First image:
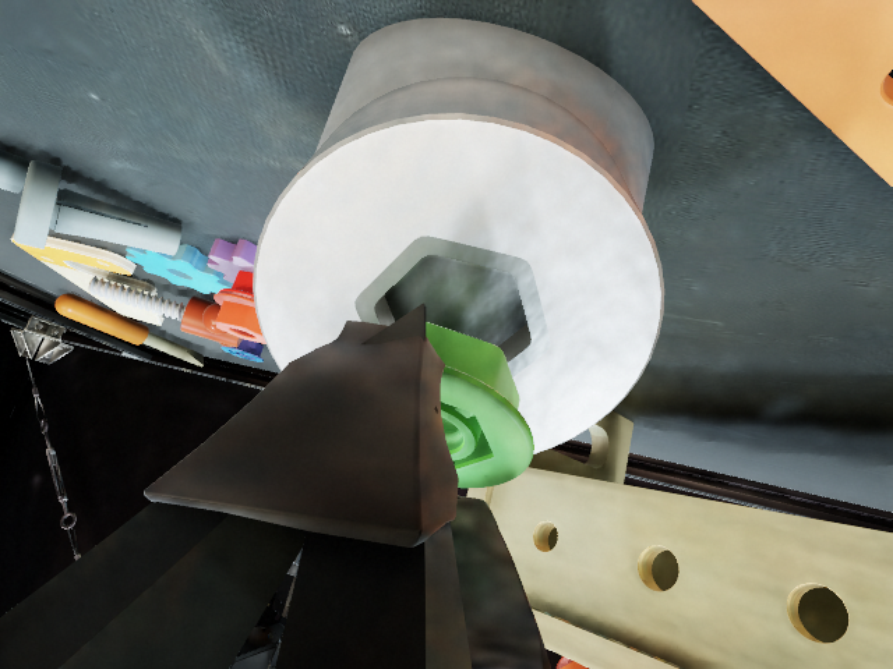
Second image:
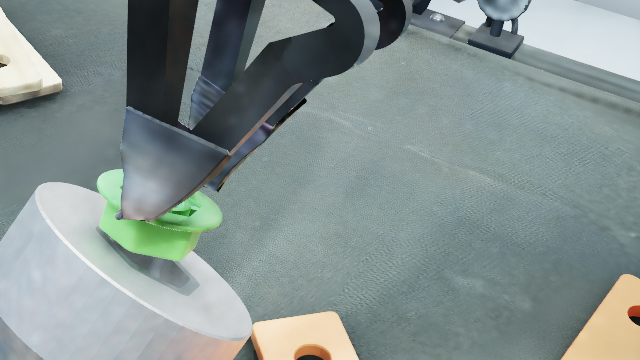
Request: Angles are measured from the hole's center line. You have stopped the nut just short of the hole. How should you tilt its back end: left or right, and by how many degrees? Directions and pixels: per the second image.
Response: Right, 15°
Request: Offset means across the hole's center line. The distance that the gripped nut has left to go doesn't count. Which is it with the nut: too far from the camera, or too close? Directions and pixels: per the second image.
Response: Too close to the camera, 5 mm.
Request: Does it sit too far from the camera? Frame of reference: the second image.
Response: No.
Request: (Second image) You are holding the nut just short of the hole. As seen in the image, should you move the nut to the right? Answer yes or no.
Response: Yes
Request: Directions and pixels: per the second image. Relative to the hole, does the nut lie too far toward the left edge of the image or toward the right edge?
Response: It lies too far toward the left edge.
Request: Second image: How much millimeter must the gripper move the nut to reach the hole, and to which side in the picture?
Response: 3 mm to the right
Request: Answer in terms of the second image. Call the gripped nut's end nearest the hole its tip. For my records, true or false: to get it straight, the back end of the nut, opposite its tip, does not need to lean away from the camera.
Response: False
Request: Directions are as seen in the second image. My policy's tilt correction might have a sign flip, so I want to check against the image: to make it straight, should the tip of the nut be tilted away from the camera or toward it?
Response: The tip should be tilted toward the camera.
